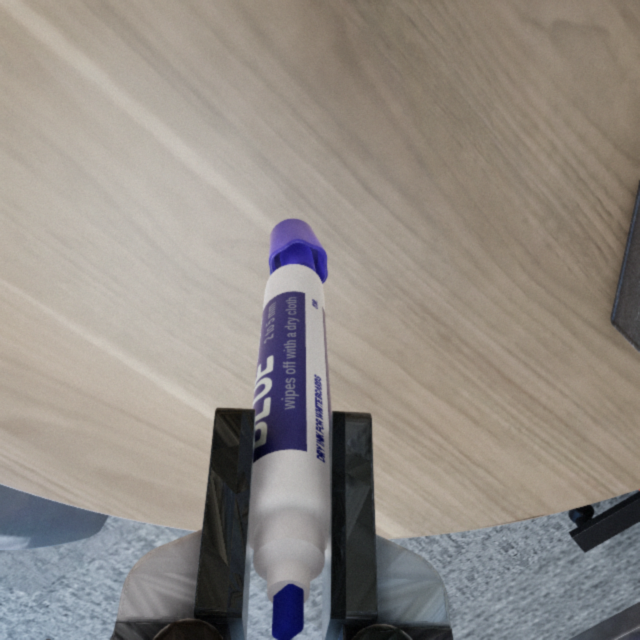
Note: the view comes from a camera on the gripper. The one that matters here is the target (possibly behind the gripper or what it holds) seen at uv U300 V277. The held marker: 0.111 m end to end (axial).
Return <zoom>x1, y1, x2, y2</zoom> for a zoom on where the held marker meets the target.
<zoom>230, 210, 360, 340</zoom>
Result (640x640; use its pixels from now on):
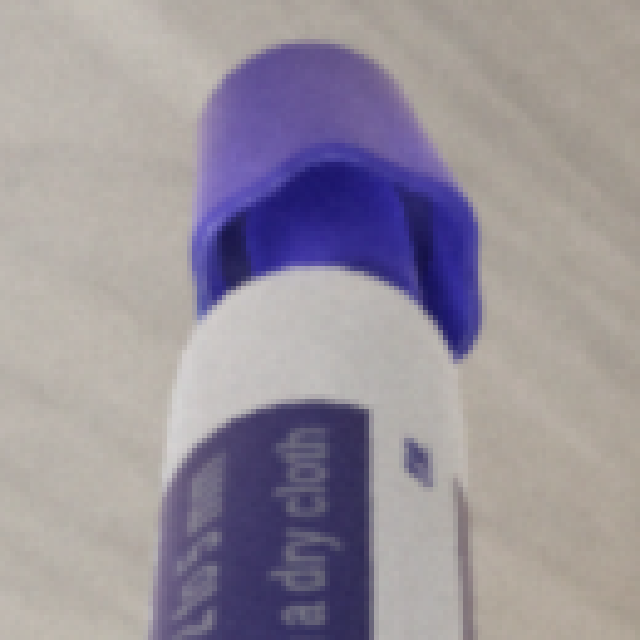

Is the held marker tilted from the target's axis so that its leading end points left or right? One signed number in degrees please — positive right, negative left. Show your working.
Leading end at (317, 391)
20 mm back along its center line: (314, 561)
If it were straight, that would be at (351, 562)
The difference has a component of 36.4 px left
At about 18.18 px/mm, that's 36.4 / 18.18 = 2.0 mm
Its tail end leans asin(2.0 / 20) = 6° that way, so its leading end points right
So: 6

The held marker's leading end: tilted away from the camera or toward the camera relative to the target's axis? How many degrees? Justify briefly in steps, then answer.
If it were straight, the held marker would be seen about 29° from end-on
It's seen about 28° from end-on
Its tail end leans 29 - 28 = 1° toward the camera, so its leading end points away from the camera
So: 1 deg away

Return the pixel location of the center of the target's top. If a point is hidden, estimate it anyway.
(348, 330)

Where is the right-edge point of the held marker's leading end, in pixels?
(456, 369)

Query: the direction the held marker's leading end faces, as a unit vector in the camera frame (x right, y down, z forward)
[-0.02, -0.51, 0.86]

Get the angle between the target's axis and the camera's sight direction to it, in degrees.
28

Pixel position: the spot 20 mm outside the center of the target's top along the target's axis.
(384, 489)

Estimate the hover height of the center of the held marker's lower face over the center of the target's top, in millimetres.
7.4

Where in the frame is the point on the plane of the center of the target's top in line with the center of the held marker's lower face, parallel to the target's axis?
(306, 336)

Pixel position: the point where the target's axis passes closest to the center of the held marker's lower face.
(360, 385)
